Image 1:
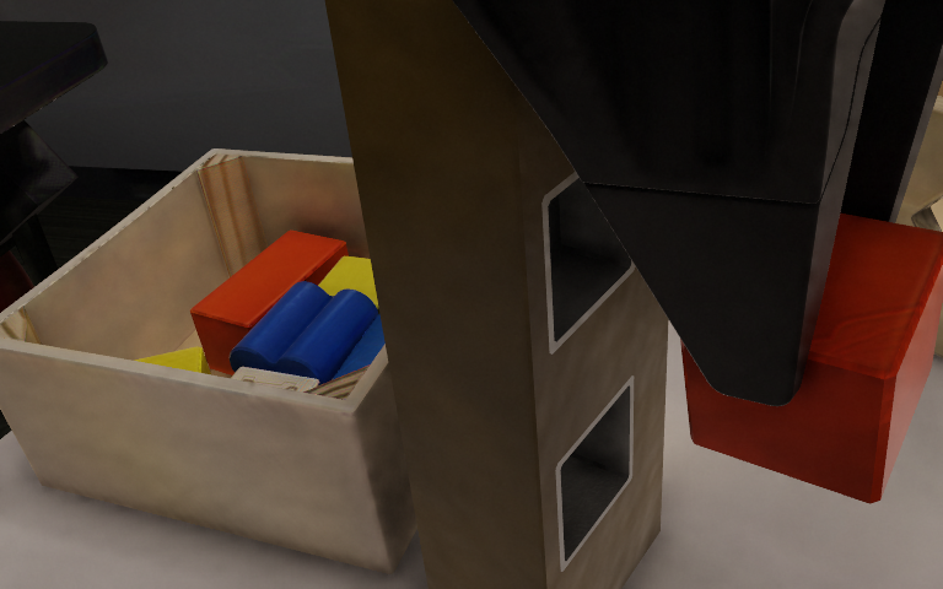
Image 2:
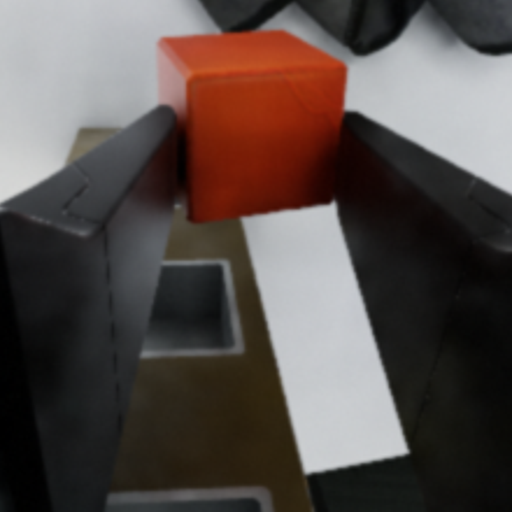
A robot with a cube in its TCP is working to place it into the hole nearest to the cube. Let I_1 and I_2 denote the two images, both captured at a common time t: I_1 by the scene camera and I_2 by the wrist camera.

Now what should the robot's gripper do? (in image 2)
Twist the cube 12° clockwise, as seen from its tail end. Move the cube 17.4 mm left and 1.4 mm away from the camera. Then guide it straight in.
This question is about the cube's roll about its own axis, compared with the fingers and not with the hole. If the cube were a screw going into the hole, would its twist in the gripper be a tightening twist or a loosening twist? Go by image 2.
It would be a loosening twist of 17 degrees.
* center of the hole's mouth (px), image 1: (594, 237)
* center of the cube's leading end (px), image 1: (720, 320)
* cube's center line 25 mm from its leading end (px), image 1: (887, 363)
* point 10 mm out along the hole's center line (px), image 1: (641, 250)
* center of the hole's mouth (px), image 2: (161, 303)
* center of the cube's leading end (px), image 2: (240, 181)
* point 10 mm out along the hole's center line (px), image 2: (160, 266)
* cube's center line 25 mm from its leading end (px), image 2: (244, 67)
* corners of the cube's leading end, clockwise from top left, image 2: (159, 160), (280, 147), (336, 206), (188, 227)
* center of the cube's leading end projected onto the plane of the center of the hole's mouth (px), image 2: (236, 307)
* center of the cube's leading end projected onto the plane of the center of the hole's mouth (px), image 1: (546, 270)
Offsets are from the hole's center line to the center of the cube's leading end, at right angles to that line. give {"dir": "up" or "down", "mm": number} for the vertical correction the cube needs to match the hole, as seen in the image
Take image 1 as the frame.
{"dir": "up", "mm": 8.0}
